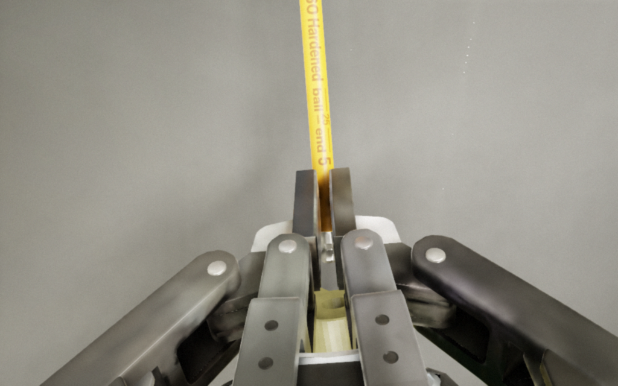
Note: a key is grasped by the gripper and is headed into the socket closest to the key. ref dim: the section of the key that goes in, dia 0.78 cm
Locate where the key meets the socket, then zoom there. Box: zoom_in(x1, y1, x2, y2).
zoom_in(260, 160, 440, 340)
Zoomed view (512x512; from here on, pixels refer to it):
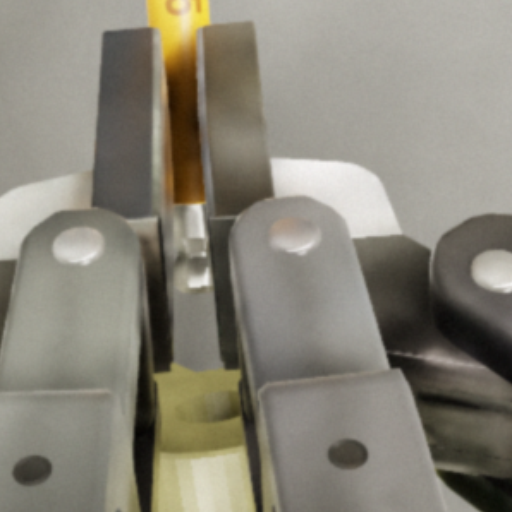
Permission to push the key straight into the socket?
No. Swing the key's tail end 4.7° left and 5.5° closer to the camera, pivoting on its leading end. Shift the key 2.0 mm farther from the camera. Then guide it straight in.
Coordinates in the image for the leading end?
(199, 290)
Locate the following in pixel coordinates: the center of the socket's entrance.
(215, 406)
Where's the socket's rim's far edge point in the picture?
(212, 392)
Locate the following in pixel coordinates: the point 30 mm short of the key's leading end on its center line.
(180, 51)
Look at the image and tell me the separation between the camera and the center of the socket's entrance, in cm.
17.9 cm
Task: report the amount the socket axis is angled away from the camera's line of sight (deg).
69.7°
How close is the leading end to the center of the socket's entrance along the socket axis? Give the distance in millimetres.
15.9 mm
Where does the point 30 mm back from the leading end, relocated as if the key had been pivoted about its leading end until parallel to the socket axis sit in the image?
(161, 55)
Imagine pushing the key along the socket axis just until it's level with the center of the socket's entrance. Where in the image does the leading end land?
(219, 411)
